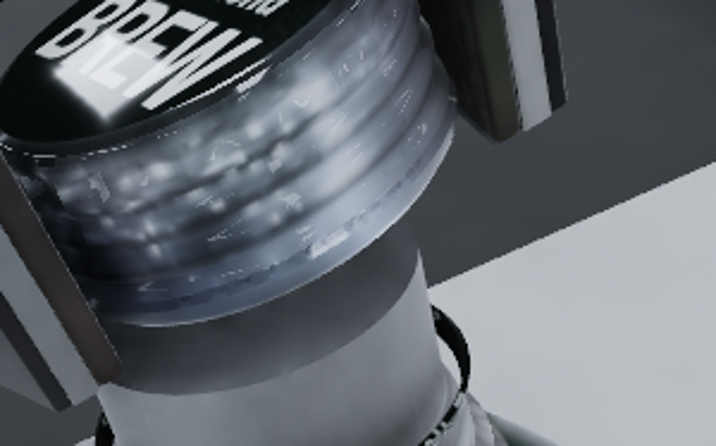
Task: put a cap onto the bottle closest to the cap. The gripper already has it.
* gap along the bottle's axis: 9.2 mm
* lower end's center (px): (253, 196)

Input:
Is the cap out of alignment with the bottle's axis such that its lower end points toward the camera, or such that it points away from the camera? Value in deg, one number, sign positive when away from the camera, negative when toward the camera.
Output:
1
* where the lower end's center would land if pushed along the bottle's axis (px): (277, 282)

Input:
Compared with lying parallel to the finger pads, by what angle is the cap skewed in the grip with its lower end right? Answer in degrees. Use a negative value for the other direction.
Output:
0
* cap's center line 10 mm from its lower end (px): (209, 100)

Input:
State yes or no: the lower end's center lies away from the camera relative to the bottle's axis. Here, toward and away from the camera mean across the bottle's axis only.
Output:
no

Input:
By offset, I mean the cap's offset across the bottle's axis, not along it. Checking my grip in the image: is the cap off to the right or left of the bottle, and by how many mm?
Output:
Right, 3.3 mm

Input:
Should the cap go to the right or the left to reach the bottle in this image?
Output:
The left
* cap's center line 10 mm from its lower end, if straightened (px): (224, 93)
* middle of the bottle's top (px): (241, 286)
